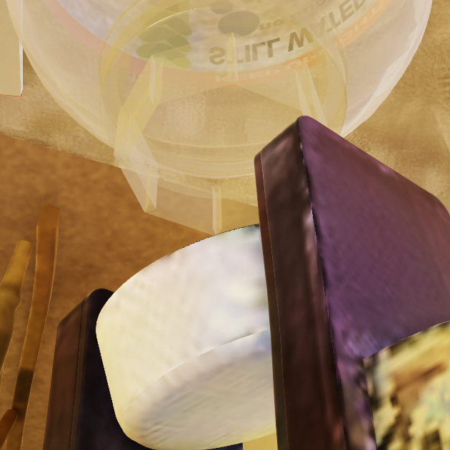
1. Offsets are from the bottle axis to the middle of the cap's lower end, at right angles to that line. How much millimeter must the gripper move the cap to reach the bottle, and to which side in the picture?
1 mm to the left
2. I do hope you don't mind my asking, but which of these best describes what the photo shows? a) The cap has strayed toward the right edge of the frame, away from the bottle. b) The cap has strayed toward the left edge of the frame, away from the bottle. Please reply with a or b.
a
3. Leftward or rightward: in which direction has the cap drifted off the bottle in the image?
Rightward
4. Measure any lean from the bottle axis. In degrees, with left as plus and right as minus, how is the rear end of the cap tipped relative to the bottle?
-15°
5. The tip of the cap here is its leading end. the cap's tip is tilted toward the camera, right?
yes
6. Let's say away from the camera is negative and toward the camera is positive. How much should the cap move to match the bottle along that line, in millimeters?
+8 mm
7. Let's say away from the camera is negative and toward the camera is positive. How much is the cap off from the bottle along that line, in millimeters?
-8 mm
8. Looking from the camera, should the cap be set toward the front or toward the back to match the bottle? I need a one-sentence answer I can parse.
It should be set toward the front.
